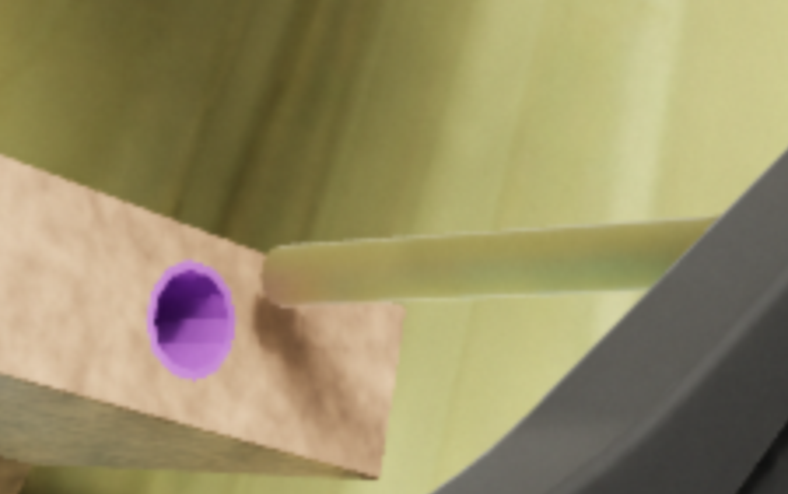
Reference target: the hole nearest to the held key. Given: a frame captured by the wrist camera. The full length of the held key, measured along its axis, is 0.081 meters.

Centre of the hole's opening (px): (192, 320)
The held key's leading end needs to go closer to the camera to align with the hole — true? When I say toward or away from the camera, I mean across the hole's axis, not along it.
Yes
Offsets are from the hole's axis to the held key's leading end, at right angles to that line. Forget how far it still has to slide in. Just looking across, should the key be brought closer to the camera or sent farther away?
closer
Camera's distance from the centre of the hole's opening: 15.5 cm
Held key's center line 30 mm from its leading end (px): (620, 259)
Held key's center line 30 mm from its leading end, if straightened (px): (620, 266)
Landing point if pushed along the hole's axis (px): (246, 277)
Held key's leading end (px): (282, 276)
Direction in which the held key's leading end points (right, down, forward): [-0.80, 0.07, 0.59]
